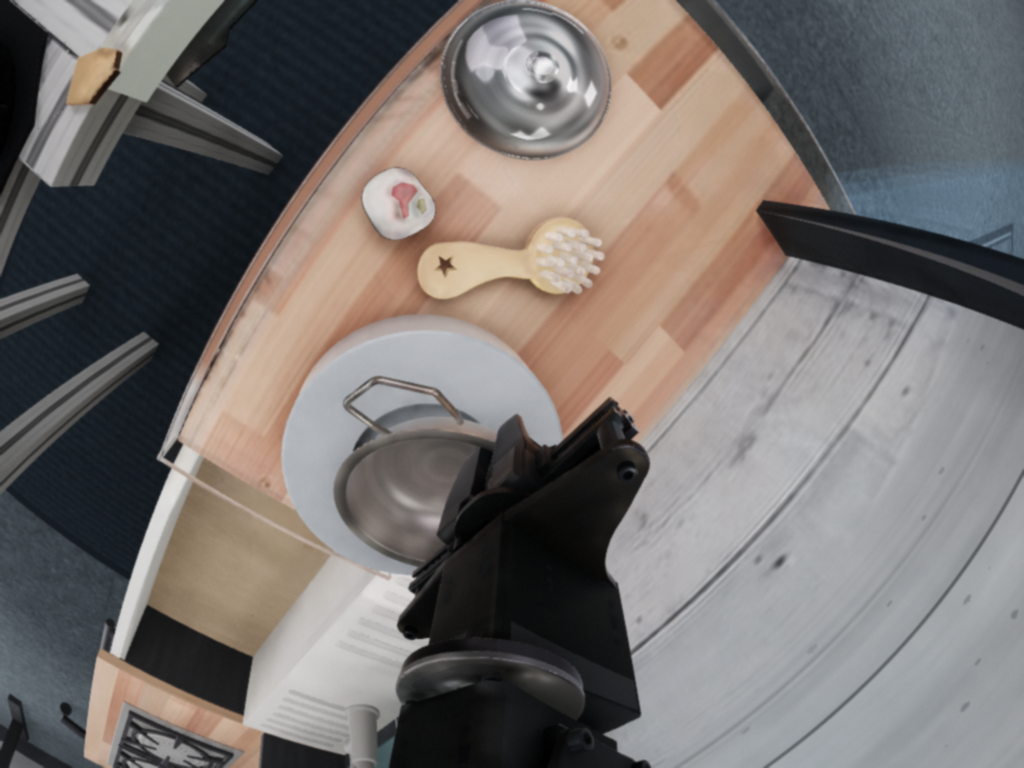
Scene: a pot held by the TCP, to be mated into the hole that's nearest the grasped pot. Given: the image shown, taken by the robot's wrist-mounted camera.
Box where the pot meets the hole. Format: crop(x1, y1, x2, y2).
crop(220, 350, 550, 680)
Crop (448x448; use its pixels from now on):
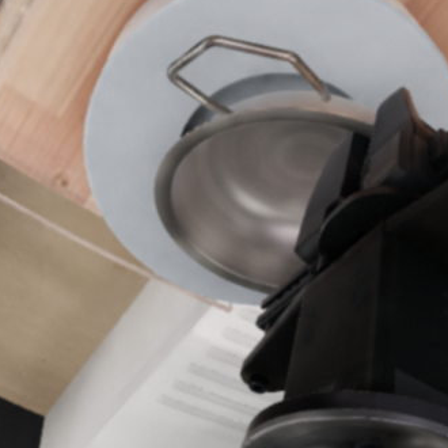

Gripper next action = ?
Swing the pot's rear end 14 degrees right and 13 degrees toward the camera, pivoting on its leading end. Shift the pot 11.7 mm left and 12.8 mm away from the camera. Then guide it straight in.

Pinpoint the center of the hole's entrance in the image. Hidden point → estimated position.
(278, 166)

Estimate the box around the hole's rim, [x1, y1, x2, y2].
[176, 73, 378, 245]

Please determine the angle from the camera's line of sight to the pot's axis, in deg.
46 degrees

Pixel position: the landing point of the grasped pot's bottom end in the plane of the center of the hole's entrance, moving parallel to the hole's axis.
(304, 132)

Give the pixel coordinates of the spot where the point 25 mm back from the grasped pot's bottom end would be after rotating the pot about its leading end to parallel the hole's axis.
(319, 196)
